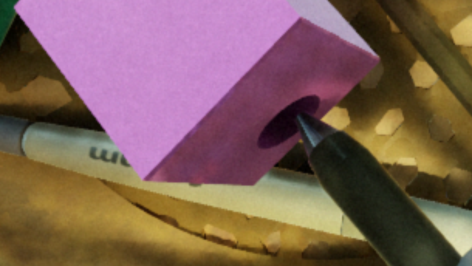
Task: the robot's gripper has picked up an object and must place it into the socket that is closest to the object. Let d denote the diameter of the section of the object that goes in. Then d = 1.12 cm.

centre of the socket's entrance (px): [289, 122]
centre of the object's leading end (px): [299, 115]
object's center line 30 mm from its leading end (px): [400, 234]
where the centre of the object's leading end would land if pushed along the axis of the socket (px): [298, 114]
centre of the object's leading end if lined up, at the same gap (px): [289, 123]
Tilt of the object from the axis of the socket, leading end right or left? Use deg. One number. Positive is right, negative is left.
0
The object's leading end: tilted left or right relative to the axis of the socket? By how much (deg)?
0°
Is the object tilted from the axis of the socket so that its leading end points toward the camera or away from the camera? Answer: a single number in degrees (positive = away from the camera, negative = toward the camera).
0
